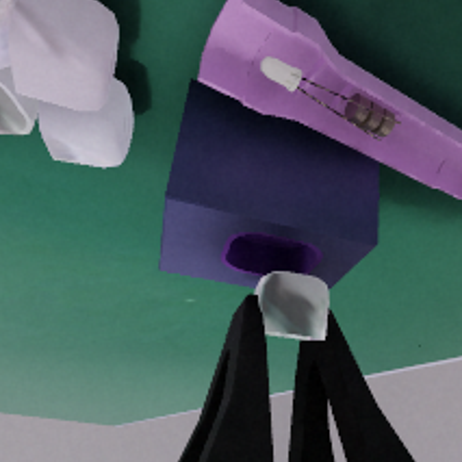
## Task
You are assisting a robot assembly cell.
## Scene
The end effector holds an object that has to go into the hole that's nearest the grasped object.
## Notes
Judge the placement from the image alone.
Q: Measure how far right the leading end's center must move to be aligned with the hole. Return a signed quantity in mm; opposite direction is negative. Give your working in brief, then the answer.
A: Leading end at x=293, y=277, hole at x=270, y=258
Gap along the axis ≈ 2.4 mm
Pushed straight in, it lands at x=294, y=270
Its miss has a component of 24.9 px right
Scale that way ≈ 3.61 px/mm
Offset = 24.9 / 3.61 = 6.9 mm
Final answer: -6.9
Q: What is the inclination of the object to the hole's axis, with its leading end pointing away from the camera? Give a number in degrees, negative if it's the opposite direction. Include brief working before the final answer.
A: If it were straight, the object would be seen about 66° from end-on
It's seen about 80° from end-on
Its tail end leans 80 - 66 = 14° farther from the camera, so its leading end points closer to the camera
Final answer: -14
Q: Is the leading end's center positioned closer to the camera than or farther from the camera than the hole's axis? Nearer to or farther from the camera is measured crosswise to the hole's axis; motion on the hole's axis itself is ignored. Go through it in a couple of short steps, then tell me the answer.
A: Leading end at x=293, y=277, hole at x=270, y=258
Gap along the axis ≈ 2.4 mm
Pushed straight in, it lands at x=294, y=270
Its miss has a component of 9.5 px farther from the camera
Scale that way ≈ 1.55 px/mm
Offset = 9.5 / 1.55 = 6.1 mm
Final answer: farther
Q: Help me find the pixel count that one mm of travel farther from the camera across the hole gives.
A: 1.6
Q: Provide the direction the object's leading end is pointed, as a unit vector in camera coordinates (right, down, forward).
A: [0.13, -0.98, 0.16]
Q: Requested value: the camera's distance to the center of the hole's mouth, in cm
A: 12.3 cm
